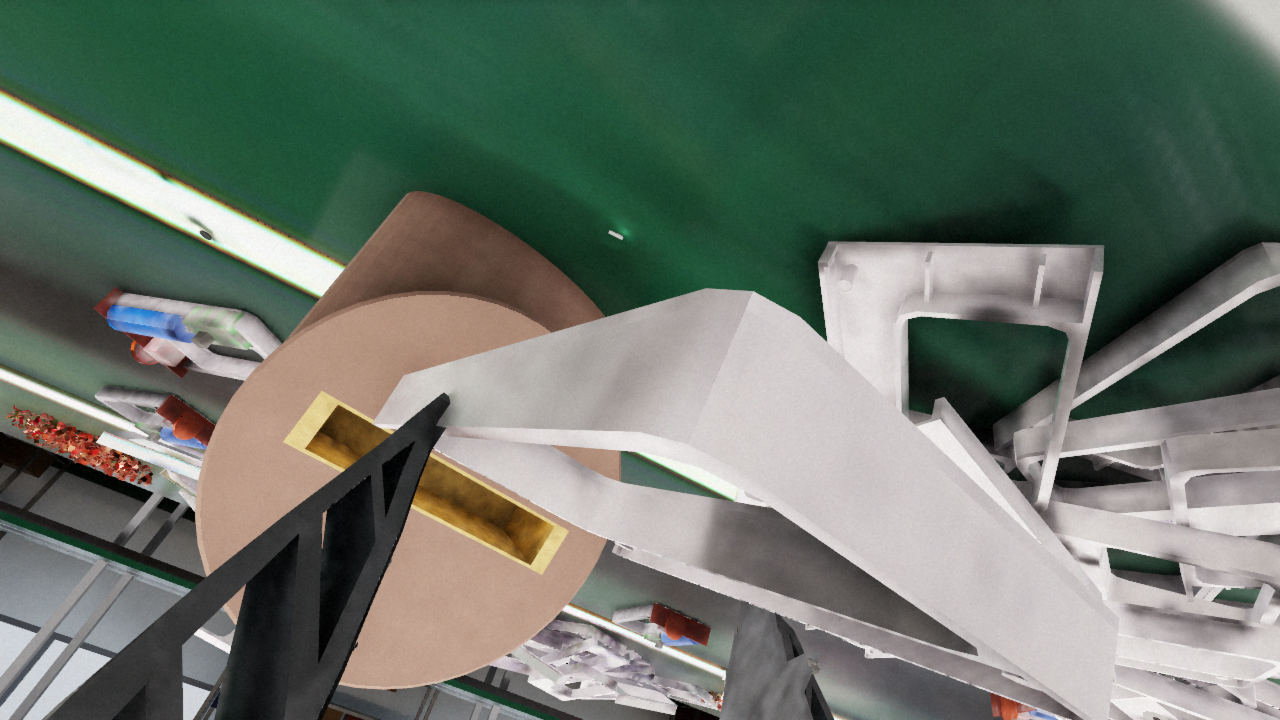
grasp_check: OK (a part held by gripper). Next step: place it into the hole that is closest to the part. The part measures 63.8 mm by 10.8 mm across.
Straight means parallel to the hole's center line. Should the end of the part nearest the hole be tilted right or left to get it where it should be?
right

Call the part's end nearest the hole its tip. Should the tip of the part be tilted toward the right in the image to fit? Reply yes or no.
yes

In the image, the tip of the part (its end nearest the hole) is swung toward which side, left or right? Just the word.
left

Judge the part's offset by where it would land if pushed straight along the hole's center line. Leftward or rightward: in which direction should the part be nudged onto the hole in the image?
Leftward

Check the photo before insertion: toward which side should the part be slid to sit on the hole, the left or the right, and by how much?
The left, 12.1 mm

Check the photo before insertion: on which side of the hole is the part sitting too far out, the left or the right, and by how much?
The right, 12.1 mm

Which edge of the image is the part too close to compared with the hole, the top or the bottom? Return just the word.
top

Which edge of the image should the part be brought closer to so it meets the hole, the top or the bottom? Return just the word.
bottom

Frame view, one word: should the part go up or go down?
down

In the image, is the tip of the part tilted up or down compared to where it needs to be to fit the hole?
down
